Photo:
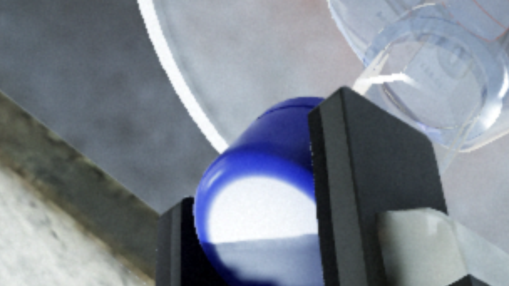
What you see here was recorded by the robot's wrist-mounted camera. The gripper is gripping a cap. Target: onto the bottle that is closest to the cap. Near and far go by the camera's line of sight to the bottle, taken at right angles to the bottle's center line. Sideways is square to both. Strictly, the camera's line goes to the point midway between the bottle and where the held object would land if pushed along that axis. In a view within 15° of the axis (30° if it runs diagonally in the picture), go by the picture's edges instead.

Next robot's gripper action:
Swing the cap's back end 9 degrees away from the camera, pivoting on its leading end. Shift the cap 7 mm right. Then push it straight on.
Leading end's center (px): (321, 177)
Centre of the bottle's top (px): (398, 128)
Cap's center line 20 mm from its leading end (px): (276, 233)
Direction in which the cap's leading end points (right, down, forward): [0.43, -0.33, 0.84]
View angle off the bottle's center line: 38 degrees
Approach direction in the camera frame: [0.48, -0.45, 0.75]
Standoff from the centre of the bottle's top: 25 mm
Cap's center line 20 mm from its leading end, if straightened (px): (270, 247)
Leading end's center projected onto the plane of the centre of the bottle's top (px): (372, 109)
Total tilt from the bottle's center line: 9 degrees
